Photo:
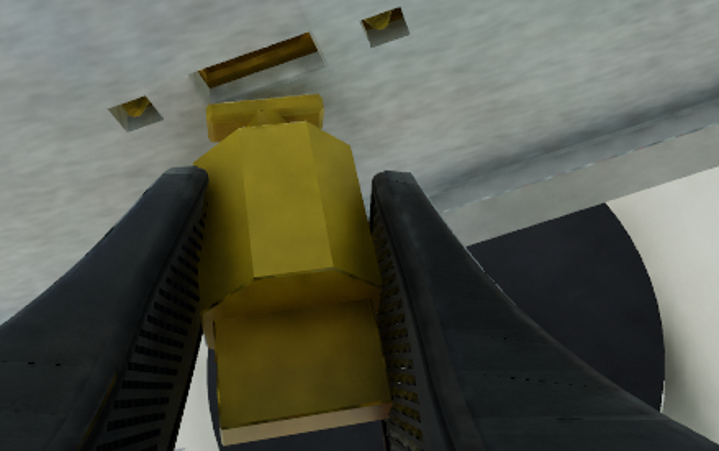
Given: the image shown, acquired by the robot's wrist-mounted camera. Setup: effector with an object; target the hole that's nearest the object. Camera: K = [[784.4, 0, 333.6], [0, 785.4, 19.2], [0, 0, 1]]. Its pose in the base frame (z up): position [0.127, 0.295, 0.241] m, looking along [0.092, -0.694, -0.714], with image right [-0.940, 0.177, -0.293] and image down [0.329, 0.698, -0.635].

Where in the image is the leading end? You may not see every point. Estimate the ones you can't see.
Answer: x=264, y=108
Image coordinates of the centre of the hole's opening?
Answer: x=258, y=71
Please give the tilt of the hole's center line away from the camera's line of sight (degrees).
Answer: 46.6°
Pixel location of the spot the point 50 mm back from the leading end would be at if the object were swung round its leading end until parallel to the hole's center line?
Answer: x=303, y=401
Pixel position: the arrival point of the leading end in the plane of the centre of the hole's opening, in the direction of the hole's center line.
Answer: x=262, y=95
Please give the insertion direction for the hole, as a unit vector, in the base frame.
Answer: [0.00, -1.00, -0.04]
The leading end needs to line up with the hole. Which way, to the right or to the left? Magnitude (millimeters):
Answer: left, 0.1 mm
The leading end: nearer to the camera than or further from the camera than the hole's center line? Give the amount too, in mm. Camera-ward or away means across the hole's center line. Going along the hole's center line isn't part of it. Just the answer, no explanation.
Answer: further, 6.2 mm
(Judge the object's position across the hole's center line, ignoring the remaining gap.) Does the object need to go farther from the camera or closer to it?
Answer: Closer to the camera, by 6.2 mm.
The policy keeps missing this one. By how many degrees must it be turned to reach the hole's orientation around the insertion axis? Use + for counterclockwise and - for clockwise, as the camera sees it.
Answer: 20.3°
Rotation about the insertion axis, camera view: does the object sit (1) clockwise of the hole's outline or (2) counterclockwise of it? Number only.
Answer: 1
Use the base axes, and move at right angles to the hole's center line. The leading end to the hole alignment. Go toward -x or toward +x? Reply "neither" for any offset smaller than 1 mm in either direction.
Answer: -x
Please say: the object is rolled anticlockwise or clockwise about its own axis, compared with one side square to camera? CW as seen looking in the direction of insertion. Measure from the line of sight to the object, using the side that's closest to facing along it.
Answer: clockwise
